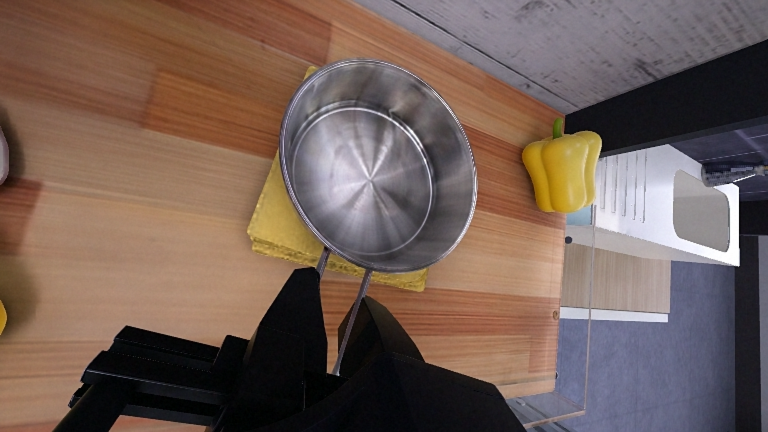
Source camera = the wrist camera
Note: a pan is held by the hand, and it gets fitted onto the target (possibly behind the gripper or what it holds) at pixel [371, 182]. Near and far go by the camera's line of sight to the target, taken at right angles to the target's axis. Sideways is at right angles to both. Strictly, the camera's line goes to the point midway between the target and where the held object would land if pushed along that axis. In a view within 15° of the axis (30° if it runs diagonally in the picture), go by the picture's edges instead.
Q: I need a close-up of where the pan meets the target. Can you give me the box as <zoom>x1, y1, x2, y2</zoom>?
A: <zoom>170, 0, 560, 390</zoom>
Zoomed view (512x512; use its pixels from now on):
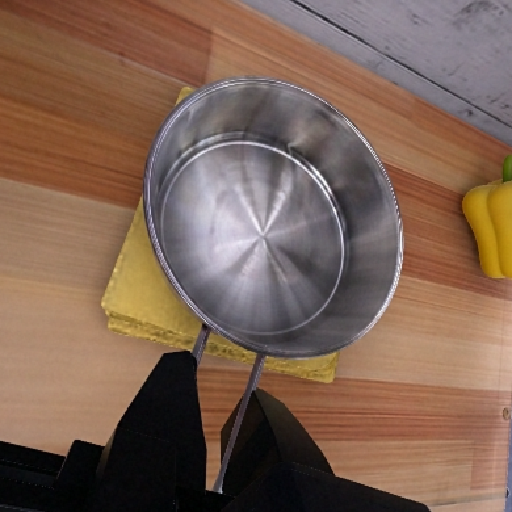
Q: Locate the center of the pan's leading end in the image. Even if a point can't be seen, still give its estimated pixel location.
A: (262, 235)
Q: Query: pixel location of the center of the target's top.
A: (263, 239)
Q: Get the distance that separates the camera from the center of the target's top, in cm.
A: 15.6 cm
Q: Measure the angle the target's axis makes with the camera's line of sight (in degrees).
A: 23.5°
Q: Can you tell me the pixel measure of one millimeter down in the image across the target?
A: 2.2
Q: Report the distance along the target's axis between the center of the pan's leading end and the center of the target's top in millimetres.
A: 9 mm
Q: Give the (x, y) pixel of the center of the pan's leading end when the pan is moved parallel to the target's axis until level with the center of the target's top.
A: (255, 239)
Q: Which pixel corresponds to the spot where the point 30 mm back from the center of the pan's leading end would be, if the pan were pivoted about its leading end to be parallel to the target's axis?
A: (294, 221)
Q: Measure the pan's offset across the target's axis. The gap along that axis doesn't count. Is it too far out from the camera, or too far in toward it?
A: Too far in toward the camera, 4 mm.
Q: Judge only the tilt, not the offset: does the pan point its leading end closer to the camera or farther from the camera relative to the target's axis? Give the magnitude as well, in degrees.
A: Closer, 5.7°
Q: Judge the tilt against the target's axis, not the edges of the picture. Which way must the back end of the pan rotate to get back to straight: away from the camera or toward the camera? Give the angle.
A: Toward the camera, 5.7°
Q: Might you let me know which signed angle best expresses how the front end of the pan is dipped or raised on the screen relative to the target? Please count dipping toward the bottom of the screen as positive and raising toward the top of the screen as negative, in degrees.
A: +4.6°
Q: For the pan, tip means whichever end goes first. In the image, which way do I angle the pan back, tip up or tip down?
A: Tip up
